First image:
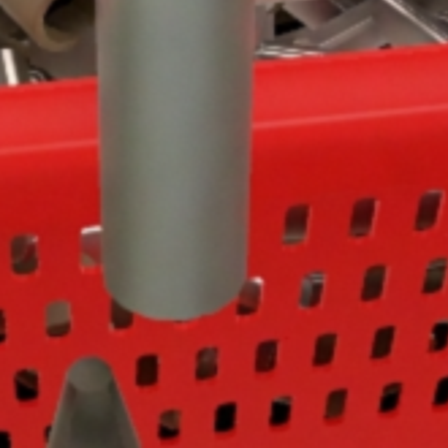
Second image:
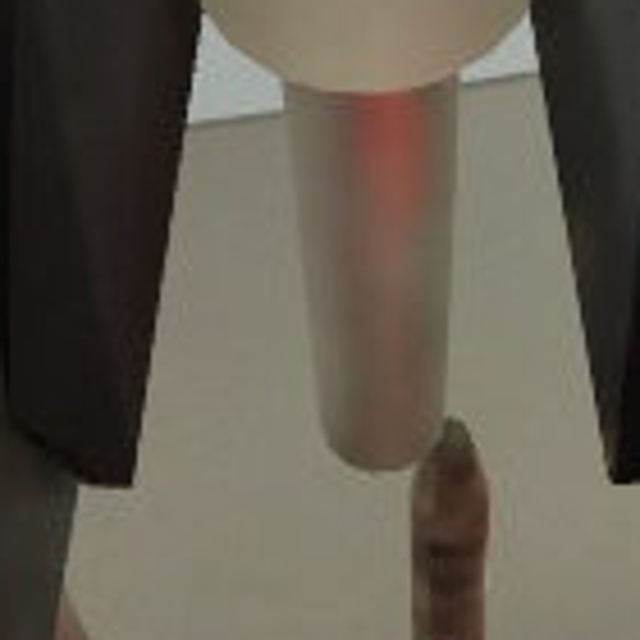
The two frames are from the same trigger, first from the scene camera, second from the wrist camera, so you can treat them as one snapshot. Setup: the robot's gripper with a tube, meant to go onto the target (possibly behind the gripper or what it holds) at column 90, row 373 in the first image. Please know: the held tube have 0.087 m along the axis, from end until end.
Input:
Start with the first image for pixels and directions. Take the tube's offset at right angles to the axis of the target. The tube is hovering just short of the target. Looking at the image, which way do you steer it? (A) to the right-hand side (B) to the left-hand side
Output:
B

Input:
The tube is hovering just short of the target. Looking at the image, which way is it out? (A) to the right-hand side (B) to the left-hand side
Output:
A

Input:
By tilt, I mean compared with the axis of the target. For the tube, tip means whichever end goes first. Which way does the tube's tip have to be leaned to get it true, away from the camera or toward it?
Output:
Away

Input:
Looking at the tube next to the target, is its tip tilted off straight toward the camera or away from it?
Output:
Its tip is tilted off toward the camera.

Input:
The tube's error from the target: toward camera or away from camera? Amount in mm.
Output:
Away from camera, 2.8 mm.

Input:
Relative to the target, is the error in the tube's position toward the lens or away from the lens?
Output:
Away from the lens
